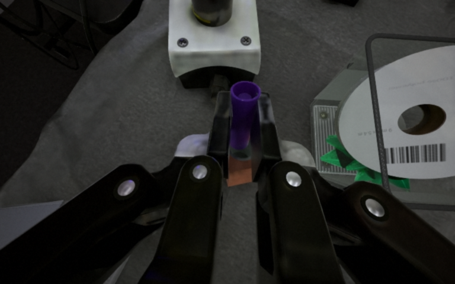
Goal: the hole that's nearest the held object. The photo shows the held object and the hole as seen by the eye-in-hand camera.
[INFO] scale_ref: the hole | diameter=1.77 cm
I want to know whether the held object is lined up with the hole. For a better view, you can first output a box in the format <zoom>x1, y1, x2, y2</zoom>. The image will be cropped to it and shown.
<zoom>190, 40, 320, 170</zoom>
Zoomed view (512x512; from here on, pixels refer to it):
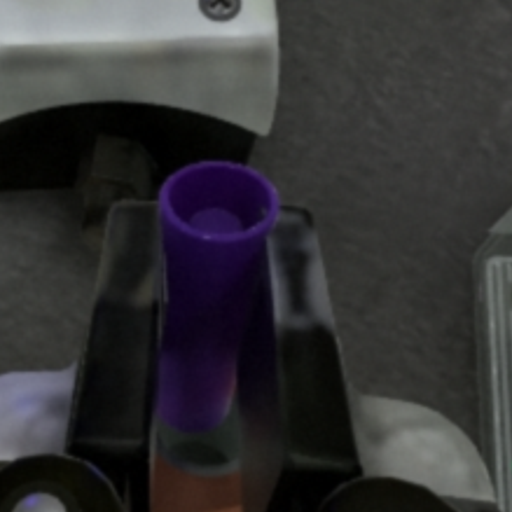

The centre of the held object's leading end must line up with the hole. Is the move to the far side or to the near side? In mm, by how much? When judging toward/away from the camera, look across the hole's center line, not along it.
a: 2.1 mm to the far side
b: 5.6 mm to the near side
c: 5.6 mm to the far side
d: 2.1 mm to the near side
d

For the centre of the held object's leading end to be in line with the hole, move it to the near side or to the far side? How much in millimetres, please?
2.1 mm to the near side

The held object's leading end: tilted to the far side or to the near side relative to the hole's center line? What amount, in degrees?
9° to the far side

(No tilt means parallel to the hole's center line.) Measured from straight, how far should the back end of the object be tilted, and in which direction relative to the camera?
9°, away from the camera

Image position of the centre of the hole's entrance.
[204, 426]

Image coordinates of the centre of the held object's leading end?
[191, 399]

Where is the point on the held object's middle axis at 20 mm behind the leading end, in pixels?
[200, 332]

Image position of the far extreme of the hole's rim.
[210, 391]

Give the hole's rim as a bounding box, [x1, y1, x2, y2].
[157, 390, 251, 465]

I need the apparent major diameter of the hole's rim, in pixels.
95

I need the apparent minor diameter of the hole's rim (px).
74

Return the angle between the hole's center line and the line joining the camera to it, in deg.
38

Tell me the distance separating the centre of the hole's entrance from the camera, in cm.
10.3 cm

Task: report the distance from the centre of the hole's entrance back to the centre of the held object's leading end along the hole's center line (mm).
4.3

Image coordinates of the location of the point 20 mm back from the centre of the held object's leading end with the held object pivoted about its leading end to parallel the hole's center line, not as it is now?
[205, 317]

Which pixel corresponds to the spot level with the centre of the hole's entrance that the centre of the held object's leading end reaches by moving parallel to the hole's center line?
[189, 414]

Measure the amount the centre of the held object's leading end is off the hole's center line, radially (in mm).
3.8
